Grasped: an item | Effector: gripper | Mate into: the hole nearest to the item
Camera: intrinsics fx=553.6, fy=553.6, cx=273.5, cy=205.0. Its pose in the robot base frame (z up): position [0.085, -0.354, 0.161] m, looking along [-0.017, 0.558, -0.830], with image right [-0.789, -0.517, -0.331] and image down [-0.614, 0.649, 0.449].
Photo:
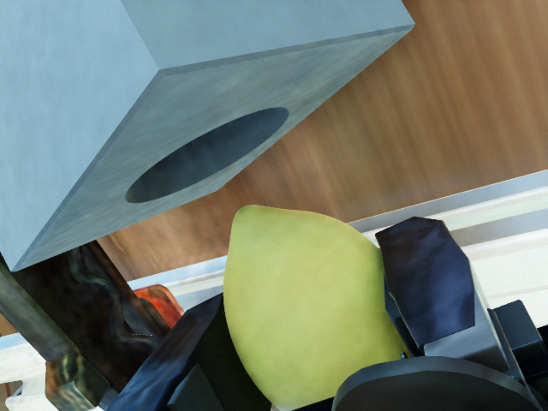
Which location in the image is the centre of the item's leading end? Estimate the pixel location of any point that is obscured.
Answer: [240, 208]

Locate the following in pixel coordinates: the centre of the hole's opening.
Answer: [209, 157]

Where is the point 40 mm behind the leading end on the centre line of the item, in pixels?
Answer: [345, 350]

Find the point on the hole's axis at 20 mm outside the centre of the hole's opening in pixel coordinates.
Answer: [255, 238]

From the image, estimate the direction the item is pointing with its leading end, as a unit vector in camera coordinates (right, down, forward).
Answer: [-0.59, -0.80, -0.09]

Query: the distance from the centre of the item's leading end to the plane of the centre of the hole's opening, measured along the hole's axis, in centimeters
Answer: 1.2 cm

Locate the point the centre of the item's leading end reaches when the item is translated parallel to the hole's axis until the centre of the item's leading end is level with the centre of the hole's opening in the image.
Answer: [213, 159]

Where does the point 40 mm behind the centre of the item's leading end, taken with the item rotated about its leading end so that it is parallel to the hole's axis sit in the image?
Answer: [331, 370]

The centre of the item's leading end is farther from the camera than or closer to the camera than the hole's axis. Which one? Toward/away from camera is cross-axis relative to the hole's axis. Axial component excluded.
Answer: Farther

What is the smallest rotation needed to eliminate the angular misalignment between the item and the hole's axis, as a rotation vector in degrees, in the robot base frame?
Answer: [3, 11, 0]

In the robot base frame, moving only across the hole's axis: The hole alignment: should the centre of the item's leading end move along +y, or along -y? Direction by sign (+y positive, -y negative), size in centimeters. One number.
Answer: -0.2

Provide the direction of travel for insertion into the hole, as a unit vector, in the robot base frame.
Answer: [0.92, -0.26, -0.29]

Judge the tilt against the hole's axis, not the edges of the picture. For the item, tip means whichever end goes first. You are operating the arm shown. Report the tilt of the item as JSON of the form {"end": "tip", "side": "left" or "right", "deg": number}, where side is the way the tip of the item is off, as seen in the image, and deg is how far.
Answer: {"end": "tip", "side": "left", "deg": 7.1}

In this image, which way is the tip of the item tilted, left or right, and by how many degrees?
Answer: Left, 7.1 degrees

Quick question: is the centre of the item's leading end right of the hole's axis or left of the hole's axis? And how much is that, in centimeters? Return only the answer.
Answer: 0.0 cm

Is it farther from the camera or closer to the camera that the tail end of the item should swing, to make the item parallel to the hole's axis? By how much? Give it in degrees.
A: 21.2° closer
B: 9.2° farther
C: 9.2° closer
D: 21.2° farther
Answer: C

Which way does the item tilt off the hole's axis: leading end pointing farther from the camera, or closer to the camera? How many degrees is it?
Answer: Closer, 9.2°

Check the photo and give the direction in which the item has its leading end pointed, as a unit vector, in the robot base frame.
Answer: [0.96, -0.27, -0.09]
